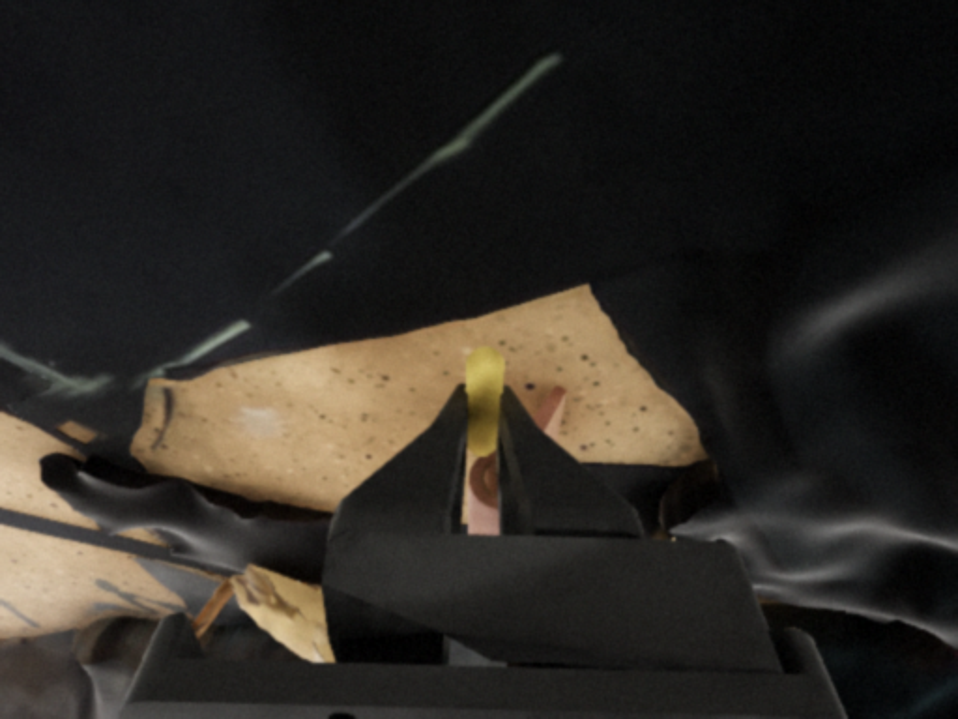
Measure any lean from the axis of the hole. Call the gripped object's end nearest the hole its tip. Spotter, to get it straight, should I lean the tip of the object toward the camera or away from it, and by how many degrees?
Away from the camera, 5.7°
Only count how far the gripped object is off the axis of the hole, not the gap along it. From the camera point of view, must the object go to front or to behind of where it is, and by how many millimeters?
To front, 4.5 mm
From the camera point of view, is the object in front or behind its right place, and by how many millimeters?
Behind, 4.5 mm
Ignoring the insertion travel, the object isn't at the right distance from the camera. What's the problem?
It's too far from the camera.
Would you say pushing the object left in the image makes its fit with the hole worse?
Yes
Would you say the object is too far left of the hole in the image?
Yes
